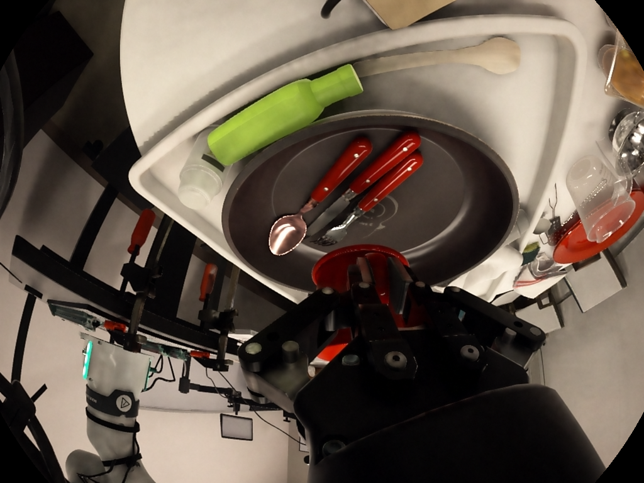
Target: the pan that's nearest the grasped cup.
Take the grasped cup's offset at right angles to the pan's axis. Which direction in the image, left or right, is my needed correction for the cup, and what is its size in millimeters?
Right, 14.3 mm

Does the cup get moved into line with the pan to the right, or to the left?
right

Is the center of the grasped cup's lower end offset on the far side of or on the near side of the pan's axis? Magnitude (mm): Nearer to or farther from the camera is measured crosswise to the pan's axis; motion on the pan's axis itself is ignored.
Near side, 14.7 mm

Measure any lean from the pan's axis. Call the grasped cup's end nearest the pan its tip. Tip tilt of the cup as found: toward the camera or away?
As found, the tip is tilted 6° away from the camera.

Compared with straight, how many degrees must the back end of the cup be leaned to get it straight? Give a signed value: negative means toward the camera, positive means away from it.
+6°

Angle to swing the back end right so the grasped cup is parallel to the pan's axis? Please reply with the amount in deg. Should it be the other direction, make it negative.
-1

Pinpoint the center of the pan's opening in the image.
(373, 250)

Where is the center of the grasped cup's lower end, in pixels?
(360, 272)

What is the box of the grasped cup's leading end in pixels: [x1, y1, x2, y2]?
[313, 242, 408, 293]

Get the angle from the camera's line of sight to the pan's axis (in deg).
61°

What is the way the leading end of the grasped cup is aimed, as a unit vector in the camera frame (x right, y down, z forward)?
[0.03, -0.78, 0.62]

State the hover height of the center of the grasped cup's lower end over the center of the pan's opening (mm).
31.1 mm

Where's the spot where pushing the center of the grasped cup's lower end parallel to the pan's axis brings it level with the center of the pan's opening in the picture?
(359, 244)
